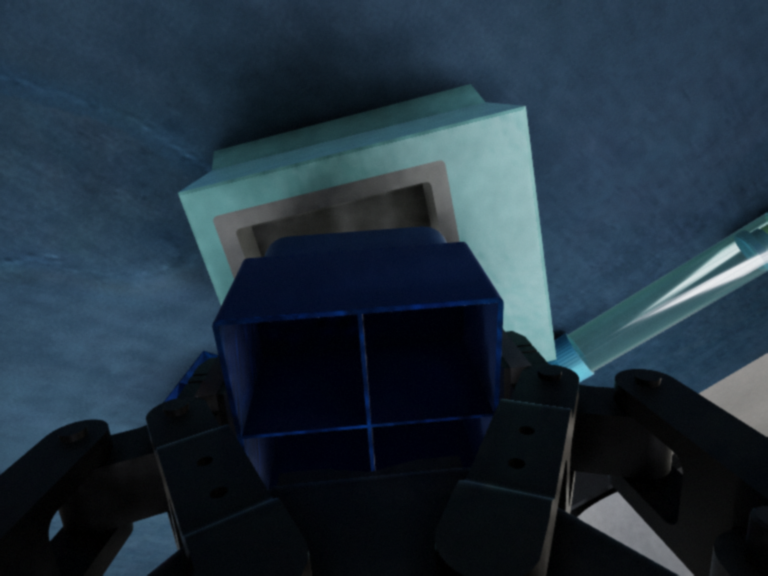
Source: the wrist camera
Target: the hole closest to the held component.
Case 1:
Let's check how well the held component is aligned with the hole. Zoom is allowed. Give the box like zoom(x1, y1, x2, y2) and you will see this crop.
zoom(160, 20, 600, 460)
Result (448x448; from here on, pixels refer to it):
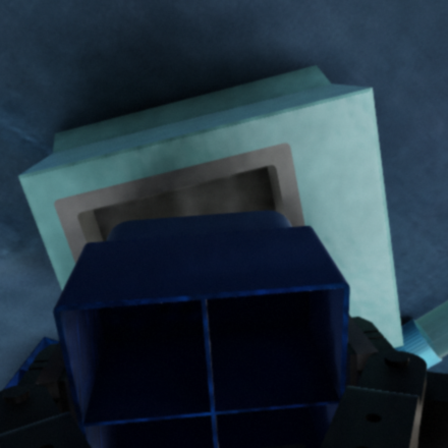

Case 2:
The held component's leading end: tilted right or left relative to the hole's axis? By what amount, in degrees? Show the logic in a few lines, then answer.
Leading end at [205, 299]
50 mm back along its center line: [211, 389]
If it were straight, that would be at [213, 379]
The difference has a component of 3.6 px left
At about 3.96 px/mm, that's 3.6 / 3.96 = 0.9 mm
Its back end leans asin(0.9 / 50) = 1° that way, so its leading end points right
=> Right, 1°

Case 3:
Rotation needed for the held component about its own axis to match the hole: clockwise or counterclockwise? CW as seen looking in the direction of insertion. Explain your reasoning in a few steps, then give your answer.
Across its leading end, its midline runs from [116, 306] to [292, 291]
Matched to the hole, that would run from [120, 319] to [291, 278]
So it's rolled about 10° clockwise
=> Counterclockwise

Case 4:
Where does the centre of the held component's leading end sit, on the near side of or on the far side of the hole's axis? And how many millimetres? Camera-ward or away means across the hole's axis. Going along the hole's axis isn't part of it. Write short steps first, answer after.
Leading end at [205, 299], hole at [200, 280]
Gap along the axis ≈ 4.3 mm
Pushed straight in, it lands at [204, 294]
Its miss has a component of 13.6 px to the far side
Scale that way ≈ 2.67 px/mm
Offset = 13.6 / 2.67 = 5.1 mm
=> Far side, 5.1 mm

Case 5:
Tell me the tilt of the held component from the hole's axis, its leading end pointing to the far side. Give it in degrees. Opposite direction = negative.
-3

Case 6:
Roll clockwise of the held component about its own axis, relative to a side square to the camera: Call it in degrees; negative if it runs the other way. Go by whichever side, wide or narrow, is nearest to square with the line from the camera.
-1

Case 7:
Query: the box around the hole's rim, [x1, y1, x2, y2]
[76, 163, 310, 382]

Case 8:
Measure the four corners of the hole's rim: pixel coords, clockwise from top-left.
[76, 213], [275, 163], [310, 339], [135, 382]

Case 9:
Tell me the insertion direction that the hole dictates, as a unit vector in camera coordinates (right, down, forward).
[-0.08, -0.36, 0.93]

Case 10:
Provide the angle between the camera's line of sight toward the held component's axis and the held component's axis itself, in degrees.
27°

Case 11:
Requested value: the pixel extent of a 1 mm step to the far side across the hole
2.7

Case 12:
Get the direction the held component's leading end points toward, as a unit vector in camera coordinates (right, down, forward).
[-0.07, -0.41, 0.91]

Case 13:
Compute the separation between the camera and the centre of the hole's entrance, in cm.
18.2 cm

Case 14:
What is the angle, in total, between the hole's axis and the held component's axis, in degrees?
3°
